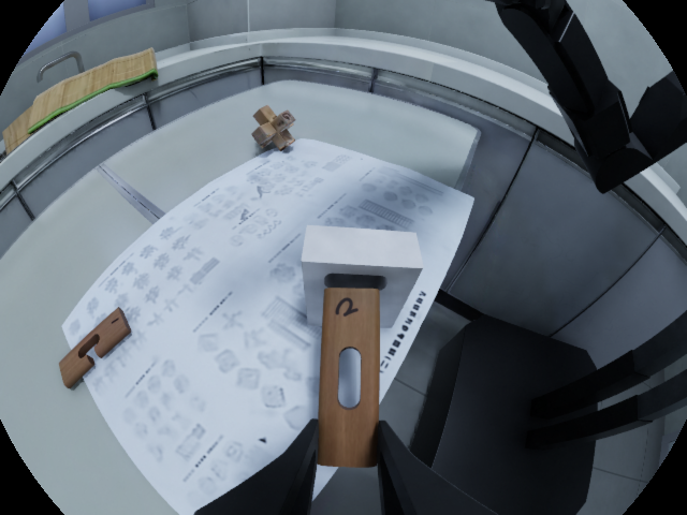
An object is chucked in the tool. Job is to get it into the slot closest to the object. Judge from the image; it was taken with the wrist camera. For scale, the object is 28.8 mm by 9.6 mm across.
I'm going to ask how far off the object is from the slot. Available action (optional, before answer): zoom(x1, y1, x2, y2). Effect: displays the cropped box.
zoom(220, 250, 480, 510)
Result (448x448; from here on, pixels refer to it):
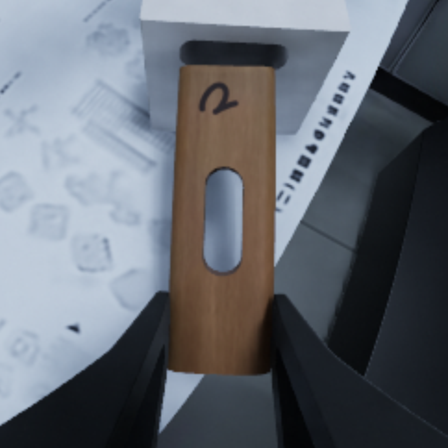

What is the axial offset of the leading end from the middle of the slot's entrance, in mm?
5 mm

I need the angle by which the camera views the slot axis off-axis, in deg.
56°

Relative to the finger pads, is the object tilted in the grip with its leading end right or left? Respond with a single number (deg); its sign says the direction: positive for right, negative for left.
0

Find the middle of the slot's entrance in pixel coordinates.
(234, 56)

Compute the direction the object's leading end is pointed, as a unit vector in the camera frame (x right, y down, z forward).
[0.03, -0.91, 0.42]

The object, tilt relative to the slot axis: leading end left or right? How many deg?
right, 1°

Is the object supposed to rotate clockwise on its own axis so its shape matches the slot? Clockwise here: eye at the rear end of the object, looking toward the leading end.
yes

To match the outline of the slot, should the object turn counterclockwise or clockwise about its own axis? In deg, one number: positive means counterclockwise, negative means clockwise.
-6

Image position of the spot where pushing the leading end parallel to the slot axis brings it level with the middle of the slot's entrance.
(227, 55)

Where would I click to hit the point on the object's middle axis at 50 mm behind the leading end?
(222, 240)

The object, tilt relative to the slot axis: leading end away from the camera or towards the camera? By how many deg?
towards, 15°

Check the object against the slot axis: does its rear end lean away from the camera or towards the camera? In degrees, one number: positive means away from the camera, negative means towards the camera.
15
